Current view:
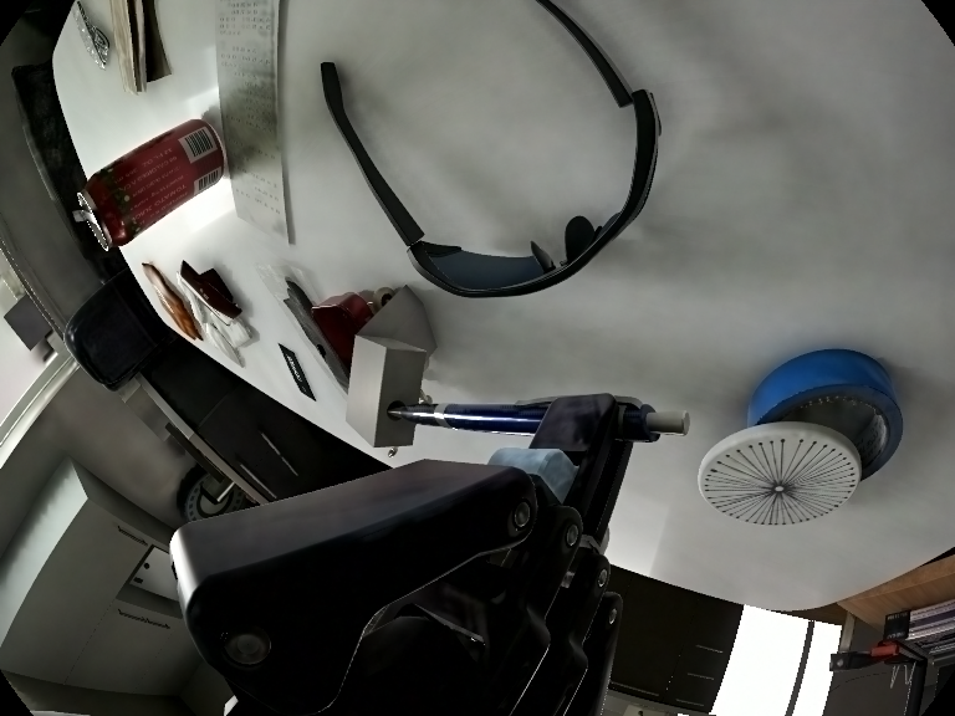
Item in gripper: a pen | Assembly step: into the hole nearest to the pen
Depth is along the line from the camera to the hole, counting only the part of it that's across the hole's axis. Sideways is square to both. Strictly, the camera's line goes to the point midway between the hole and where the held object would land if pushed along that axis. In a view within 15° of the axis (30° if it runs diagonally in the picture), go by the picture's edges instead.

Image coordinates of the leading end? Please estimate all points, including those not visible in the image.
(389, 411)

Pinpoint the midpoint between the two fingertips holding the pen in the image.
(595, 419)

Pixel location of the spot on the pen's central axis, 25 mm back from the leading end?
(416, 413)

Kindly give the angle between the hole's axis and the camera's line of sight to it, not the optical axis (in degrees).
33

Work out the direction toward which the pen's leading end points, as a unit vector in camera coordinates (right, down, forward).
[-0.69, 0.07, 0.72]

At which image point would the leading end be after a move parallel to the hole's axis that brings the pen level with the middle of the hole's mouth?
(387, 410)

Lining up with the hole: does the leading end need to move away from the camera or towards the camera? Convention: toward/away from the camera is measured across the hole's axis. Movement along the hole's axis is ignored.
Away

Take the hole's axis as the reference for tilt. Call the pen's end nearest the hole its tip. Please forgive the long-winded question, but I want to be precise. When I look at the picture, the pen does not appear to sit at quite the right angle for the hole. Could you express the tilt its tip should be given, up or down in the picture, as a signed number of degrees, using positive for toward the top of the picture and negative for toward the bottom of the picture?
+15°

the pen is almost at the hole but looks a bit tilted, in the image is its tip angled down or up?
its tip is angled down.

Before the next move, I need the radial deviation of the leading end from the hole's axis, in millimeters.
5.4
